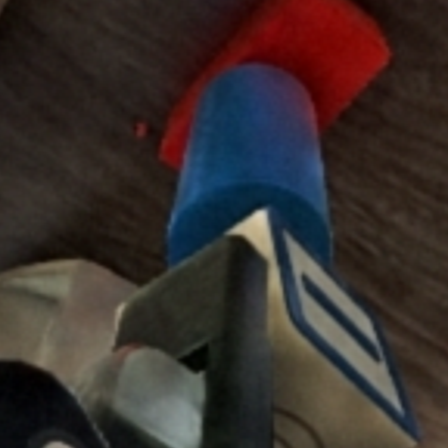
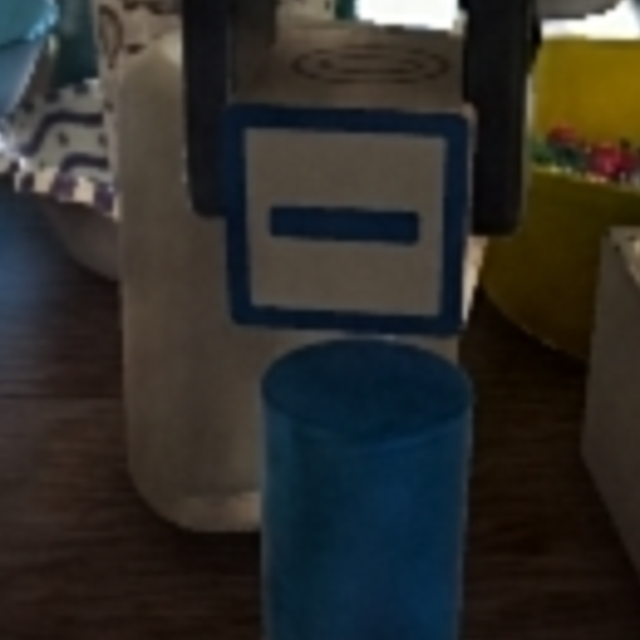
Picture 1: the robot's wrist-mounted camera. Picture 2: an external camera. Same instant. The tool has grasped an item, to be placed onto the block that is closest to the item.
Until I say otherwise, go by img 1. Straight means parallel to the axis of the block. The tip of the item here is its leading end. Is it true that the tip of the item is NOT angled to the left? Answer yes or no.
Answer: no
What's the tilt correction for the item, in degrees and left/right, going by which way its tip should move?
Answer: 5.6° right
